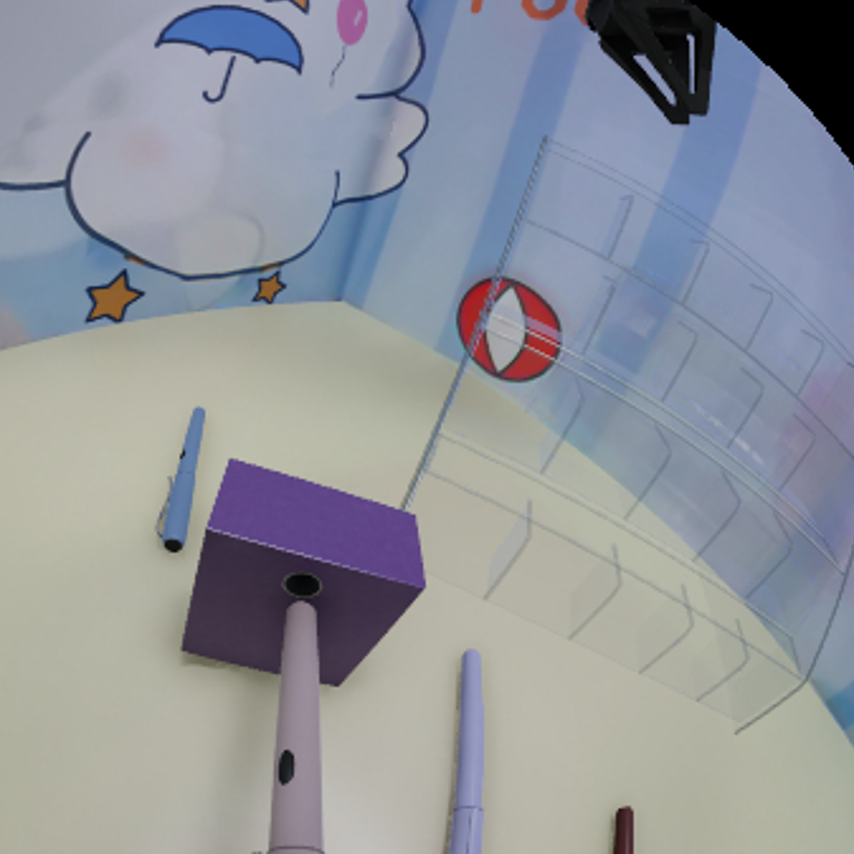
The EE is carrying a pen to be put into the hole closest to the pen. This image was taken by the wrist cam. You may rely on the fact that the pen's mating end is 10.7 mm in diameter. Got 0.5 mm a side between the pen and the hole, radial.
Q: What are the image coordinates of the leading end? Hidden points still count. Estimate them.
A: (301, 609)
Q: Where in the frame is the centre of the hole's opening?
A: (302, 585)
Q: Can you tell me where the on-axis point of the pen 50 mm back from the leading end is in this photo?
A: (298, 731)
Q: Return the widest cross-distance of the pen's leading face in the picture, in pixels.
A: 27 px
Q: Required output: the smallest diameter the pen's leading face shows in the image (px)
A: 21 px
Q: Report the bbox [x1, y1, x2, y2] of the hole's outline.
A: [284, 573, 320, 596]
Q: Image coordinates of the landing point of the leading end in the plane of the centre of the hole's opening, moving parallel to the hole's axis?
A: (301, 602)
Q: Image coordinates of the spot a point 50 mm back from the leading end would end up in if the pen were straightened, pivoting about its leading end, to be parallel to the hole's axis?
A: (288, 749)
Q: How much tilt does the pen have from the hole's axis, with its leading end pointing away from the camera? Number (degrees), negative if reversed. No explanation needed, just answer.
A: +13.6
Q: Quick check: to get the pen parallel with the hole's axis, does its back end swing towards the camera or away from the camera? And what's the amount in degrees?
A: Away, 13.6°
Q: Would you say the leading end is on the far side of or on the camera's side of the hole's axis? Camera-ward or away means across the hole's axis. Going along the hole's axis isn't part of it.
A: Far side
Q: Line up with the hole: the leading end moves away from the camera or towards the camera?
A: Towards
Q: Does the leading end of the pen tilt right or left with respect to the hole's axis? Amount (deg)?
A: Left, 2.5°
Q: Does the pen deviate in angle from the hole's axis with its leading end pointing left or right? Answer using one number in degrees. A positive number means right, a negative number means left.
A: -2.5
